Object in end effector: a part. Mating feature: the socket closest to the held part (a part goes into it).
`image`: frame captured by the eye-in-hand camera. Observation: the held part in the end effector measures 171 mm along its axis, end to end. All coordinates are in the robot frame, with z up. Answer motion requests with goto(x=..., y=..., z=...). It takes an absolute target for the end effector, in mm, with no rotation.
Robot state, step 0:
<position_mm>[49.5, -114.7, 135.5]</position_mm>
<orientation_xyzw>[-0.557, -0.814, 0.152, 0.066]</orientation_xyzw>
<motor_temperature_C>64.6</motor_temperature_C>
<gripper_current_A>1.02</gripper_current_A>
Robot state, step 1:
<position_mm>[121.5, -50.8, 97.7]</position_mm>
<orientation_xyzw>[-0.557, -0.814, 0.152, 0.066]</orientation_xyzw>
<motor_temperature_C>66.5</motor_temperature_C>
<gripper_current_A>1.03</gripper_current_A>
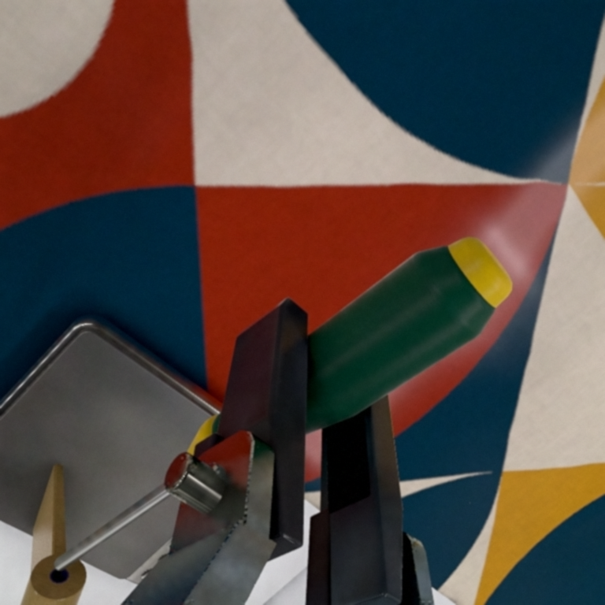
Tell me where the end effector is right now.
[121.5, -50.8, 97.7]
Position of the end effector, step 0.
[49.5, -114.7, 135.5]
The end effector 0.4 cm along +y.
goto(x=121.5, y=-46.8, z=97.7)
